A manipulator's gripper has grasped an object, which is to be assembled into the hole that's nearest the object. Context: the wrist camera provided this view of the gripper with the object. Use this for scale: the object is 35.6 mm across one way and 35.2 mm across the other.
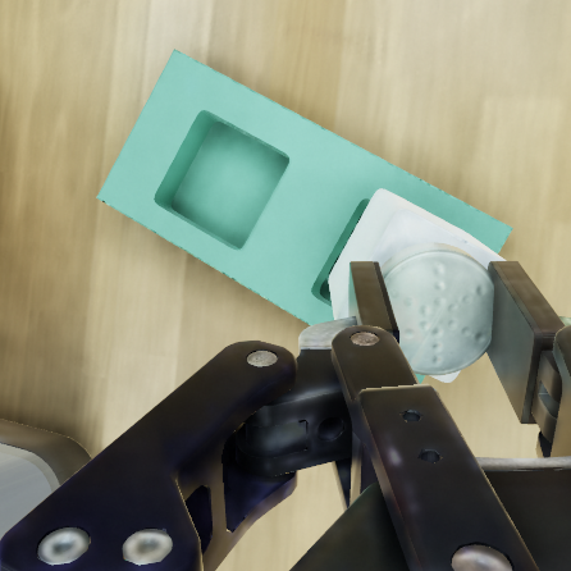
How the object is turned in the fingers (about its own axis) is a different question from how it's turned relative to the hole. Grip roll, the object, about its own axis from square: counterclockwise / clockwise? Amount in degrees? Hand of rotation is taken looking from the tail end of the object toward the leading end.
clockwise, 28.2°

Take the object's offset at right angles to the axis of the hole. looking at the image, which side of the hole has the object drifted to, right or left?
right

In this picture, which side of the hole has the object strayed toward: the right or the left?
It has strayed toward the right.

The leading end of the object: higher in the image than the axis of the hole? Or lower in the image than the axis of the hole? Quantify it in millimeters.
higher, 3.7 mm

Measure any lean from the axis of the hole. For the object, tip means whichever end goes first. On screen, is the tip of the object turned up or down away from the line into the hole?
up

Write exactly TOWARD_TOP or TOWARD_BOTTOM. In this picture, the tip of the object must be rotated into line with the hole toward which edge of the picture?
TOWARD_BOTTOM

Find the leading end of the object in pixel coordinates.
(399, 259)

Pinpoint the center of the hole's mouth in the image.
(384, 272)

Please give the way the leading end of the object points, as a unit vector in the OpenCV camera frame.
[0.01, -0.25, 0.97]

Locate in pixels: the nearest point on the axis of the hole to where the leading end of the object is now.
(381, 271)

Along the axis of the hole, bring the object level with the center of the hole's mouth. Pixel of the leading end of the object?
(401, 261)

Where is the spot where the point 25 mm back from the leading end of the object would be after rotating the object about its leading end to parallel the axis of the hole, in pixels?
(393, 254)
